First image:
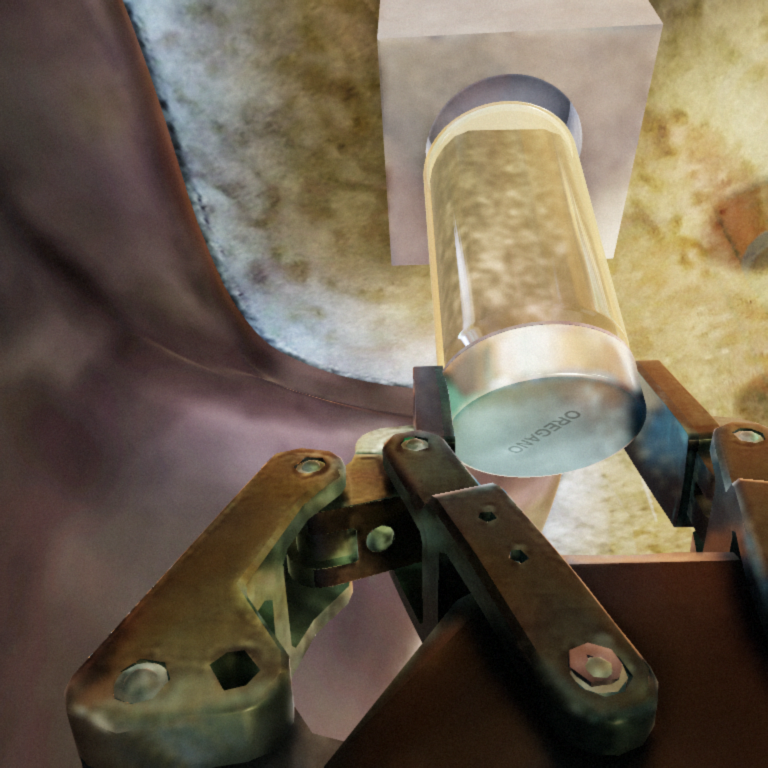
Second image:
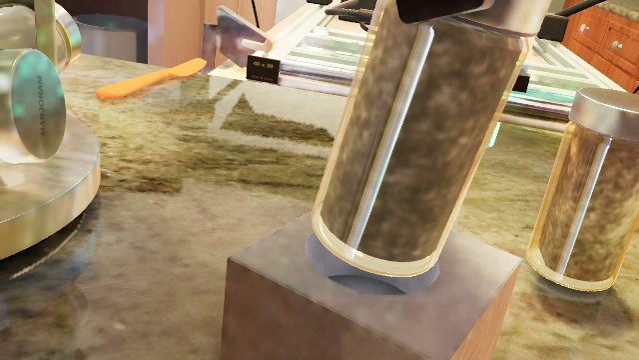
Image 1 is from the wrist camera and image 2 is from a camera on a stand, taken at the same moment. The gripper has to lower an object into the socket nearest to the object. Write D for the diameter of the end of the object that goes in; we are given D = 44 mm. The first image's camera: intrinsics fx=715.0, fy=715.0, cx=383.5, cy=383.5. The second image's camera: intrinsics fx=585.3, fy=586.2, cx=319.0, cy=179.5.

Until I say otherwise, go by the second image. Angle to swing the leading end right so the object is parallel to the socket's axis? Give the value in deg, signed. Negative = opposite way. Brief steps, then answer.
Leading end at x=372, y=239
50 mm back along its center line: x=423, y=102
If it were straight, that would be at x=399, y=95
The difference has a component of 24.9 px right
At about 3.36 px/mm, that's 24.9 / 3.36 = 7.4 mm
Its rear end leans asin(7.4 / 50) = 9° that way, so its leading end points left
Final answer: 9
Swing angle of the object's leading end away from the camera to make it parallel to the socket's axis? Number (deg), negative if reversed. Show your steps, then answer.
If it were straight, the object would be seen about 62° from end-on
It's seen about 60° from end-on
Its rear end leans 62 - 60 = 2° toward the camera, so its leading end points away from the camera
Final answer: -2
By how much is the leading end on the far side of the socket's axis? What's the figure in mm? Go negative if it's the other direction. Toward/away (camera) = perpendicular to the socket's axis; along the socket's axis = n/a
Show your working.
The second image: leading end at x=372, y=239, socket at x=372, y=255
The first image: leading end at x=498, y=163, socket at x=503, y=151
Let g be the gap along the axis, d the offset away from the second image's camera, and s the offset to the right in the second image
s ≈ -0.9 mm
In the second image it looks 5.1 mm out along the axis: 0.87 g + 0.5 d = 5.1
In the first image it looks -2.0 mm across the axis (right is positive): 0.98 d + 0.19 s = -2.0
Solving: g = 6.9 mm, d = -1.9 mm
Final answer: -1.9
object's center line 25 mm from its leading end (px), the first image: x=507, y=222
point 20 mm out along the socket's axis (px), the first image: x=509, y=187
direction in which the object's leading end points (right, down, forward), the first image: [-0.02, -0.82, 0.57]
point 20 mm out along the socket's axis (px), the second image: x=381, y=202
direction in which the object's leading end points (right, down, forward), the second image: [-0.26, 0.86, 0.44]
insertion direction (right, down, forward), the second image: [-0.13, 0.91, 0.40]
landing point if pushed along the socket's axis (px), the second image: x=369, y=257
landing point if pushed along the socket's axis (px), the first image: x=496, y=151
